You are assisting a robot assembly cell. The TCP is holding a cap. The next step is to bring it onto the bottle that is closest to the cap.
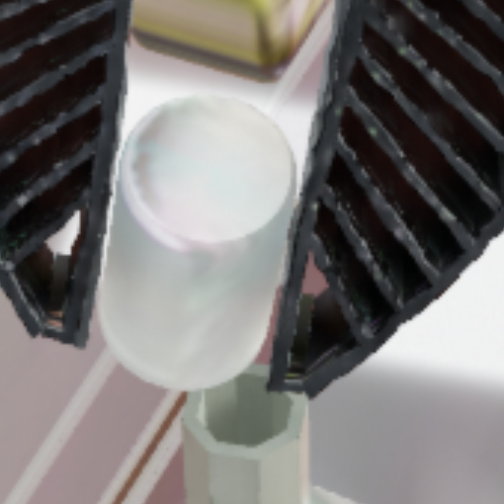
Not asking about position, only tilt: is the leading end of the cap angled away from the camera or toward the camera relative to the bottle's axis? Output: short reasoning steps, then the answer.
If it were straight, the cap would be seen about 40° from end-on
It's seen about 25° from end-on
Its upper end leans 40 - 25 = 15° toward the camera, so its leading end points away from the camera
Answer: away

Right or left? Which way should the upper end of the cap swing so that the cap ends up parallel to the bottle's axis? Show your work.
Leading end at (183,311)
30 mm back along its center line: (209,167)
If it were straight, that would be at (173,92)
The difference has a component of 33.4 px right
At about 11.34 px/mm, that's 33.4 / 11.34 = 2.9 mm
Its upper end leans asin(2.9 / 30) = 6° that way, so its leading end points left
Answer: left

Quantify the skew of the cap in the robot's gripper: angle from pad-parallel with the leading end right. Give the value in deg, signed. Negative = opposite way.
0

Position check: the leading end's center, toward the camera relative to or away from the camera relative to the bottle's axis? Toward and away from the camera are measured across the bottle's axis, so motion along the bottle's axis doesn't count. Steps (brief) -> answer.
Leading end at (183,311), bottle at (244,409)
Gap along the axis ≈ 8.3 mm
Pushed straight on, it lands at (186,367)
Its miss has a component of 44.4 px away from the camera
Scale that way ≈ 8.16 px/mm
Offset = 44.4 / 8.16 = 5.4 mm
Answer: away

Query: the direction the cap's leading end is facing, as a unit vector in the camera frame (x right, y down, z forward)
[-0.06, 0.50, 0.86]
